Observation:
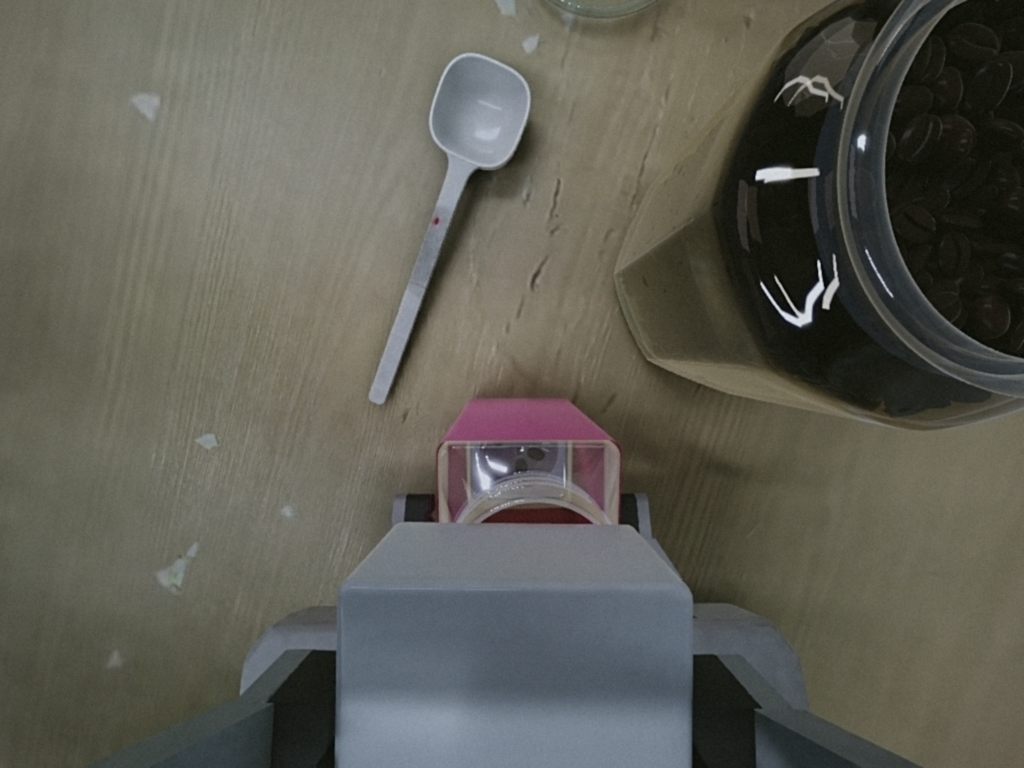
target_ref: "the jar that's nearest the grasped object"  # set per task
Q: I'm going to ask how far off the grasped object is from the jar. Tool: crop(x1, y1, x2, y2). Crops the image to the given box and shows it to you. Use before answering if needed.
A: crop(290, 338, 720, 768)
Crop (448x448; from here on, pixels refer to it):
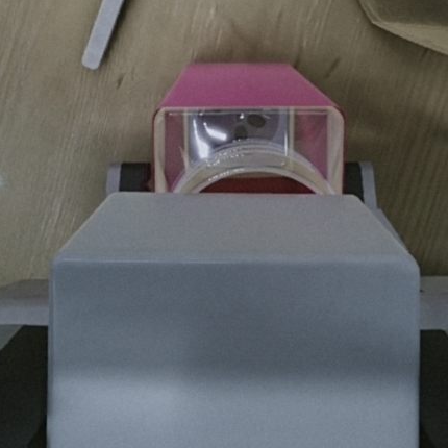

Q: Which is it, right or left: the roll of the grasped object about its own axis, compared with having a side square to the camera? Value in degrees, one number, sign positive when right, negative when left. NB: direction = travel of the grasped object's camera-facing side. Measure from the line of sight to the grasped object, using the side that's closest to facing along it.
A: 1

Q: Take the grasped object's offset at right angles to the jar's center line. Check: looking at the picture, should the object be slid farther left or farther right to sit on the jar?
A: Farther right

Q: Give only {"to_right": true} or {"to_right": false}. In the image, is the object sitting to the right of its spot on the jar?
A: {"to_right": false}

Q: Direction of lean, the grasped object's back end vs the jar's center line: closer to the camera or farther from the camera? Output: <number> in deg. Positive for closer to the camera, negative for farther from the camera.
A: 6

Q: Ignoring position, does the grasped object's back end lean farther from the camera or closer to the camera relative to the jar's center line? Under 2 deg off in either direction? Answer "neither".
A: closer

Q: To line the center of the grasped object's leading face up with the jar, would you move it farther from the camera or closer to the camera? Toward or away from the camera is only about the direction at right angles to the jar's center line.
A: closer

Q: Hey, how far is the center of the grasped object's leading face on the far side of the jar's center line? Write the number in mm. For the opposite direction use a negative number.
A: 11

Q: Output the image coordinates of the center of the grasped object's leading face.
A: (232,321)

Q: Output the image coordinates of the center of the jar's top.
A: (256,260)

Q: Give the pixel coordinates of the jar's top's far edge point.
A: (262,352)

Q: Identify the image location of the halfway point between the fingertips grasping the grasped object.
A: (232,363)

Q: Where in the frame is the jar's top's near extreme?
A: (250,165)

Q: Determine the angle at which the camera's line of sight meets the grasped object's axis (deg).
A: 32 deg

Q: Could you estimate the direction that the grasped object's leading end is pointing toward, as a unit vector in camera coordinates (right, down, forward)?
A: [0.00, 0.01, 1.00]

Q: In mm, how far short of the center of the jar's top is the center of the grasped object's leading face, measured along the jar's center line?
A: 3 mm

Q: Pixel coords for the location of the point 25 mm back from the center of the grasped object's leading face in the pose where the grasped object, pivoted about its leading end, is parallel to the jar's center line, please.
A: (235,435)

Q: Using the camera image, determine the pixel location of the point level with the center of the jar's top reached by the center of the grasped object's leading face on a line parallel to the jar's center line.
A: (232,309)
